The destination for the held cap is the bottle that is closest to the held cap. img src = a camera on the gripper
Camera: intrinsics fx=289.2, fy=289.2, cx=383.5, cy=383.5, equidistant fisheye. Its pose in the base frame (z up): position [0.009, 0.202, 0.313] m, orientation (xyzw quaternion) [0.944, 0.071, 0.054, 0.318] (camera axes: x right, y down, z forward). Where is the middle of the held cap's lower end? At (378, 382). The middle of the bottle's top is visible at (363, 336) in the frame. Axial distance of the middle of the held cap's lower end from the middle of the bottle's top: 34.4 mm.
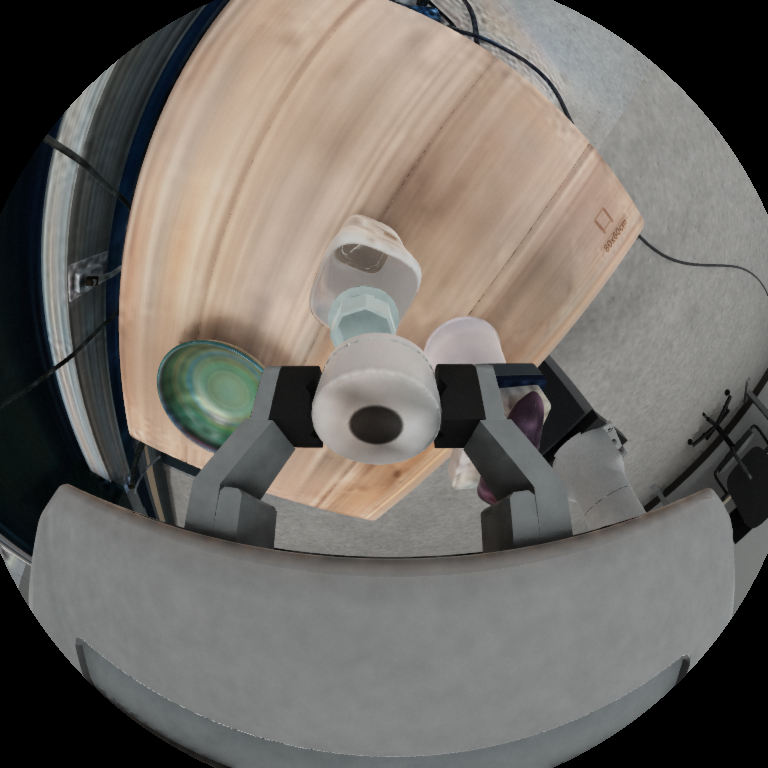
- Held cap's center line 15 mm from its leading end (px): (376, 419)
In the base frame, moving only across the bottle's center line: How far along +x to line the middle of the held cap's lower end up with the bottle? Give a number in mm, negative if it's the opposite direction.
-3.8
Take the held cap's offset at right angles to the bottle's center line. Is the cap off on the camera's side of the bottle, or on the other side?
the camera's side
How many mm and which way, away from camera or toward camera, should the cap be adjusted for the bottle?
3.7 mm away from the camera.
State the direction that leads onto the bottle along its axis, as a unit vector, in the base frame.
[0.00, 0.00, -1.00]
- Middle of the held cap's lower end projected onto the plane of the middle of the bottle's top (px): (374, 327)
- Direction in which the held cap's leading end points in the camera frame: [0.02, -0.60, 0.80]
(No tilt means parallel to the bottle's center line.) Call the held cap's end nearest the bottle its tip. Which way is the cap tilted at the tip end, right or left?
Right
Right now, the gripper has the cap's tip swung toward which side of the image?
Right
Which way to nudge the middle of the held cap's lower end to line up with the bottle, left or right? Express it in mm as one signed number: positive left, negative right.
4.4
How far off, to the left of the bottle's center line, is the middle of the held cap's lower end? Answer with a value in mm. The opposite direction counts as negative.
-4.4
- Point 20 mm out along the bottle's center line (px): (363, 365)
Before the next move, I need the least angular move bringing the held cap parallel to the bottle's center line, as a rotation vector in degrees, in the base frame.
[0, 4, 0]
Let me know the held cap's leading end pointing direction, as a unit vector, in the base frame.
[0.08, 0.00, -1.00]
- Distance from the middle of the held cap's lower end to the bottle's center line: 5.8 mm
